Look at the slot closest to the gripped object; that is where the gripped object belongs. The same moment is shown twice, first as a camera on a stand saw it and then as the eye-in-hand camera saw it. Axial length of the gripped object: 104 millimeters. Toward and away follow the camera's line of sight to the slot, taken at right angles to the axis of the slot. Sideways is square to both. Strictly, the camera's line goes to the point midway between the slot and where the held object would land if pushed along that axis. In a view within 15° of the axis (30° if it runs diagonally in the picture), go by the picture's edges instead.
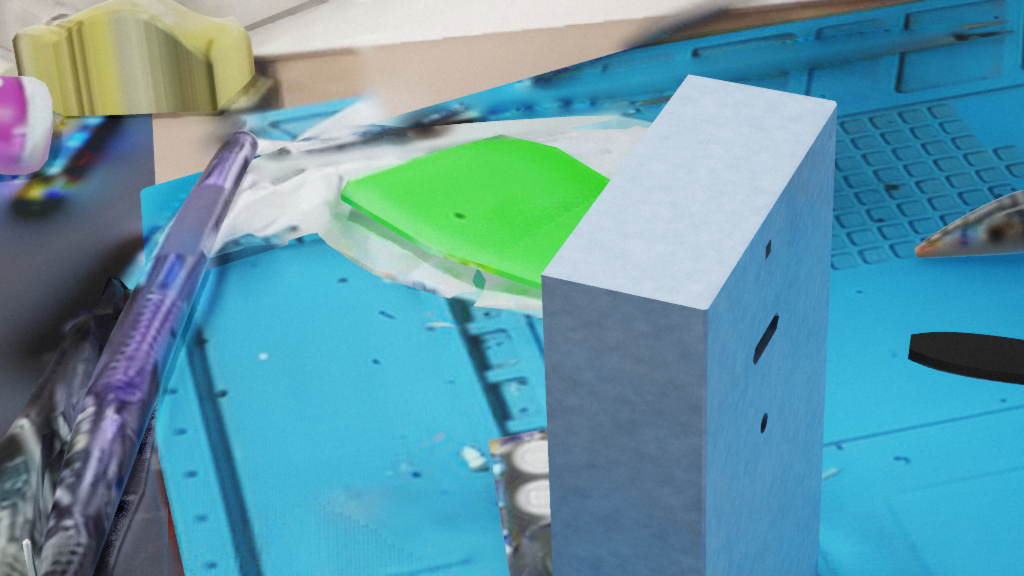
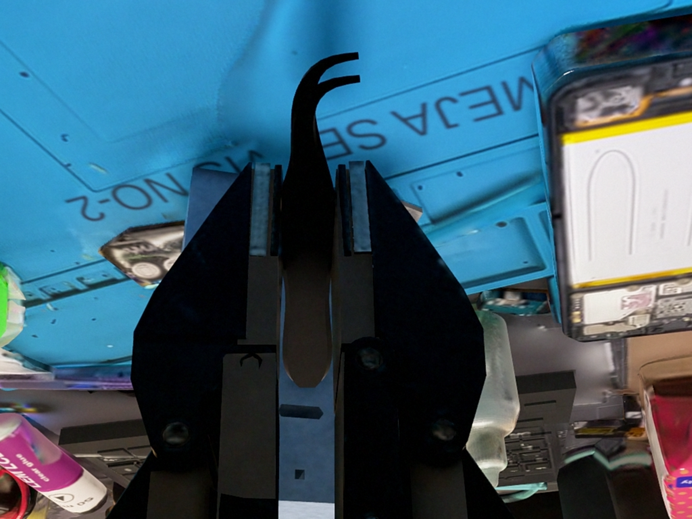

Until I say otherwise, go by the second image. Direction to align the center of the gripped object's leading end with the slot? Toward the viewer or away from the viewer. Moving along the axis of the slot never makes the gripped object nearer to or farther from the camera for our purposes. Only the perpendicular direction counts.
away
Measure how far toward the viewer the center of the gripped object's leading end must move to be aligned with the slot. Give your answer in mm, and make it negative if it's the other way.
-3.4
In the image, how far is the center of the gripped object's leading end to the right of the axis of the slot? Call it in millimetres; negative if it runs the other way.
-1.9
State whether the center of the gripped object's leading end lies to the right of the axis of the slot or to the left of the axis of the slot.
left
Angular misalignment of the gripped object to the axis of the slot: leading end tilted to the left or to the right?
right
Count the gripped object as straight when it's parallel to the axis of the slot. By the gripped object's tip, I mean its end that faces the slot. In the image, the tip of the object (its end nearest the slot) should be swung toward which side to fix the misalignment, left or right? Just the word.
left
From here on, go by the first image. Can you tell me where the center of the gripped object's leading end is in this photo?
[909, 346]
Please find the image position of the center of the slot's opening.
[766, 338]
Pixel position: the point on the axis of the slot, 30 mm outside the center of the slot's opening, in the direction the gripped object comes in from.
[937, 376]
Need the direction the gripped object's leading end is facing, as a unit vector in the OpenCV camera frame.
[-0.98, -0.13, 0.15]
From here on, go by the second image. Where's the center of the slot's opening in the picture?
[300, 411]
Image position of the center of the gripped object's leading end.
[307, 383]
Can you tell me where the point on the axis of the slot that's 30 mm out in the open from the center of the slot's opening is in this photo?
[324, 367]
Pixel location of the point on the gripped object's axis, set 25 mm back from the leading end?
[307, 333]
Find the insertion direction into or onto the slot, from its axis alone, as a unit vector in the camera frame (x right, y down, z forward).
[-0.25, 0.53, 0.81]
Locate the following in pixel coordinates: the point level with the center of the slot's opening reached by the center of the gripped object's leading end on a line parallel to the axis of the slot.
[289, 418]
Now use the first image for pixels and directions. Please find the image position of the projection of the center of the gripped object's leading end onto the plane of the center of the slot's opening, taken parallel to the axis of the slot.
[772, 317]
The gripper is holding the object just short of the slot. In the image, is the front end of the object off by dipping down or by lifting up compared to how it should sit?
down
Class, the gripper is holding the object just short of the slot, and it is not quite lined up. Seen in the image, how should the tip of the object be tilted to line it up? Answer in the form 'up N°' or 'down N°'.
up 4°
